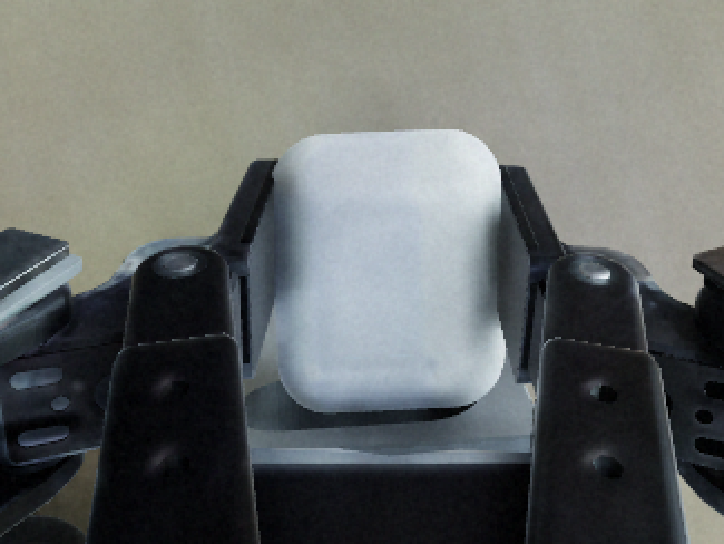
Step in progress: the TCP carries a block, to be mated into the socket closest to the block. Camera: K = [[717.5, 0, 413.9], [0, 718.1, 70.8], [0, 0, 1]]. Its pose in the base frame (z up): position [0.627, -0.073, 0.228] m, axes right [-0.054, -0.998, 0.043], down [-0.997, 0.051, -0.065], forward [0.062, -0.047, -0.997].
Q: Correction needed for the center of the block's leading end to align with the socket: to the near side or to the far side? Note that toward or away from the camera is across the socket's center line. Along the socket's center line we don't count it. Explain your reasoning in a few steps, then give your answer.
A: Leading end at (392, 399), socket at (358, 397)
Gap along the axis ≈ 1.1 mm
Pushed straight in, it lands at (392, 405)
Its miss has a component of 11.4 px to the near side
Scale that way ≈ 2.04 px/mm
Offset = 11.4 / 2.04 = 5.6 mm
Answer: Far side
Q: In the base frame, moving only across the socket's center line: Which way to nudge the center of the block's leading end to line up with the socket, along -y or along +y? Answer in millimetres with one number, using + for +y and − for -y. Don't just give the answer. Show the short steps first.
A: Move right ≈ -6.5 mm, along [0.00, -1.00, -0.03]
Move to the far side ≈ 5.6 mm, along [0.00, 0.03, -1.00]
y: -6.5 × -1.0 + 5.6 × 0.03 = 6.7 mm
Answer: 6.7
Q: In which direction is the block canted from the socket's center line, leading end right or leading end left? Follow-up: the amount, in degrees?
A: 1° left
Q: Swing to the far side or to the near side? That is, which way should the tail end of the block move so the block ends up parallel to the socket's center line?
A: Far side
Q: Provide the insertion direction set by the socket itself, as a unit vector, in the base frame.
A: [-1.00, 0.00, 0.00]
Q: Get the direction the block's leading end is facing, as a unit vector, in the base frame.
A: [-0.99, 0.01, -0.16]
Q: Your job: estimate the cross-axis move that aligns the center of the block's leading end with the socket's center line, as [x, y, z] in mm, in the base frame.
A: [0.0, 6.7, -5.4]
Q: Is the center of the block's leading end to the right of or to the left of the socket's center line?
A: Right
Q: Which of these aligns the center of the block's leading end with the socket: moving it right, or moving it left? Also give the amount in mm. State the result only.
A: 6.5 mm left
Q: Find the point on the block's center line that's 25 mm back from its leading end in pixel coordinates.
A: (387, 271)
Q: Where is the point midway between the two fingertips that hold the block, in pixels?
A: (387, 205)
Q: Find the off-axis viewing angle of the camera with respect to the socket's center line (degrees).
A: 69
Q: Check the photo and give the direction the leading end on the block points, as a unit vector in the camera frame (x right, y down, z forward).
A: [0.03, 1.00, 0.09]
